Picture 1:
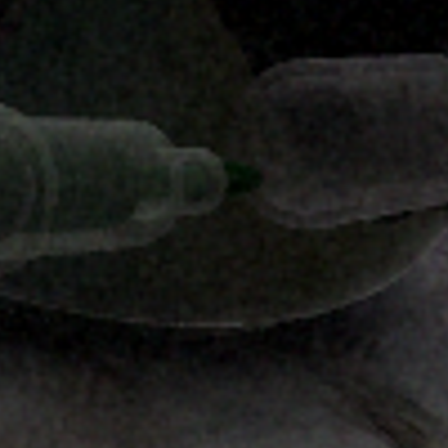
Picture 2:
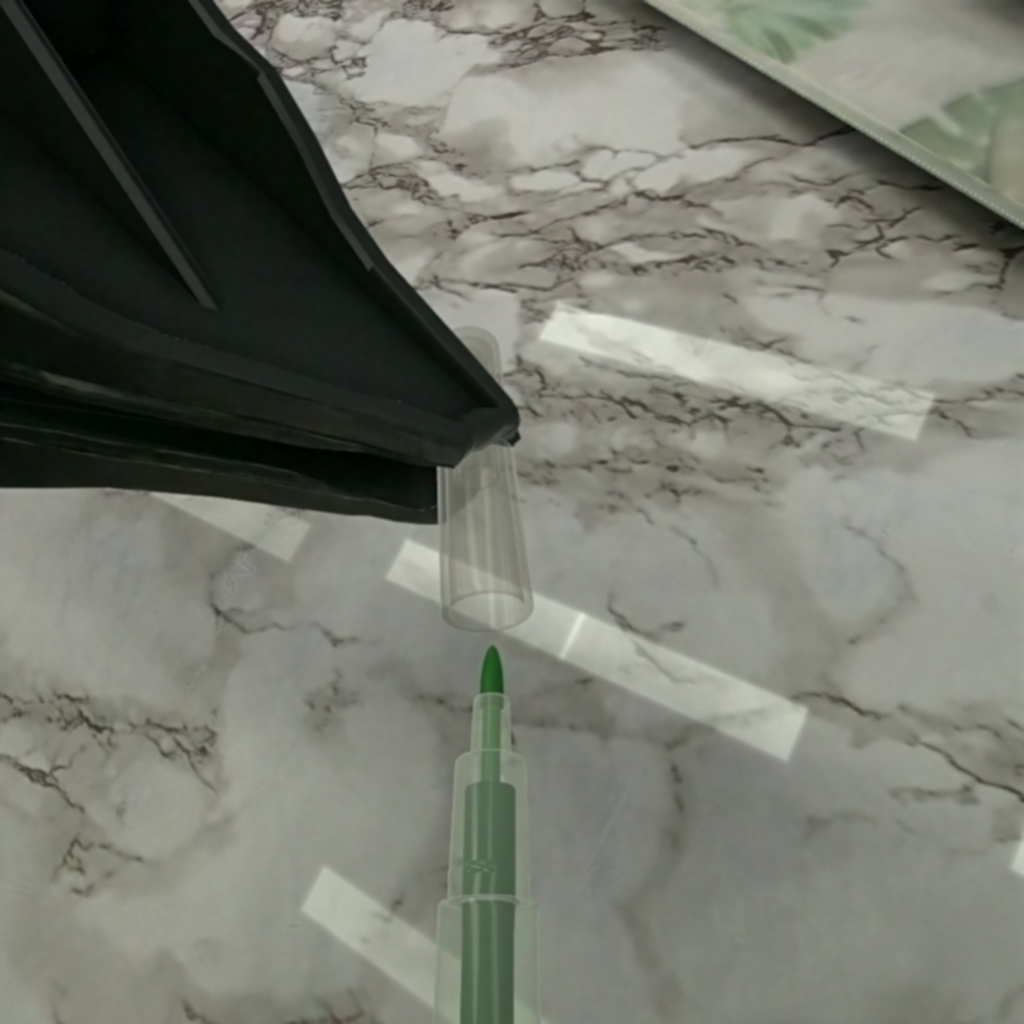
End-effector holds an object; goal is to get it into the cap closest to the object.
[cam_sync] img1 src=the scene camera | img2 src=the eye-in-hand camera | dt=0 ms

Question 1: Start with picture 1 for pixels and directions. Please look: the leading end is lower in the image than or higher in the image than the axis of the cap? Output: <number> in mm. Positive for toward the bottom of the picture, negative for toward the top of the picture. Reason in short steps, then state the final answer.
Leading end at (260,178), cap at (302,144)
Gap along the axis ≈ 3.0 mm
Pushed straight in, it lands at (284,175)
Its miss has a component of 27.5 px toward the bottom of the picture
Scale that way ≈ 16.2 px/mm
Offset = 27.5 / 16.2 = 1.7 mm
Answer: 1.7

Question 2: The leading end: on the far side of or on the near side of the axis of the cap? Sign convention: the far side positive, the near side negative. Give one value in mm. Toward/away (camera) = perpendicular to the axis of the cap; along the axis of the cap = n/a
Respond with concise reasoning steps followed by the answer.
Picture 1: leading end at (260,178), cap at (302,144)
Picture 2: leading end at (492,645), cap at (487,612)
Let g be the gap along the axis, d the offset away from picture 1's camera, and s the offset downward in picture 1
s ≈ 1.7 mm
In picture 1 it looks 2.8 mm out along the axis: 0.49 g + 0.87 d - 0.01 s = 2.8
In picture 2 it looks 3.7 mm out along the axis: 0.89 g + 0.35 d + 0.31 s = 3.7
Solving: g = 2.9 mm, d = 1.6 mm
Answer: 1.6

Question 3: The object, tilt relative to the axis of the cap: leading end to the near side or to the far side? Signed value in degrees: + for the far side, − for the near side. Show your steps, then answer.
Leading end at (260,178)
20 mm back along its center line: (64,186)
If it were straight, that would be at (87,203)
The difference has a component of 21.3 px to the far side
At about 14.77 px/mm, that's 21.3 / 14.77 = 1.4 mm
Its rear end leans asin(1.4 / 20) = 4° that way, so its leading end points to the near side
Answer: -4

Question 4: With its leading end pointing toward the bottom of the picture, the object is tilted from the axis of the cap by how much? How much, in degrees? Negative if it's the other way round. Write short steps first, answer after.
Leading end at (260,178)
20 mm back along its center line: (64,186)
If it were straight, that would be at (87,203)
The difference has a component of 19.7 px toward the top of the picture
At about 17.56 px/mm, that's 19.7 / 17.56 = 1.1 mm
Its rear end leans asin(1.1 / 20) = 3° that way, so its leading end points toward the bottom of the picture
Answer: 3
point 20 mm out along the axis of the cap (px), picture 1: (133,166)
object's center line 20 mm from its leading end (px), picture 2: (489,828)
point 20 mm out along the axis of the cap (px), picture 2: (502,790)
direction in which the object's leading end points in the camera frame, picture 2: [0.00, -0.84, 0.54]
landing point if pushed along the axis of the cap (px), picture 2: (490,621)

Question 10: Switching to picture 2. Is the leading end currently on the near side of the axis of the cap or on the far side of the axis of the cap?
far side

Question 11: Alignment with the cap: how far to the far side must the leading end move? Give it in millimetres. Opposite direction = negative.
-2.3

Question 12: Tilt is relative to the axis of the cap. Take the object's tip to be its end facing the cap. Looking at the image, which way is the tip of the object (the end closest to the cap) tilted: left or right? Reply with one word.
right

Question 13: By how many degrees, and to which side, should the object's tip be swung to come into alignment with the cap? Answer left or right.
5 degrees, left
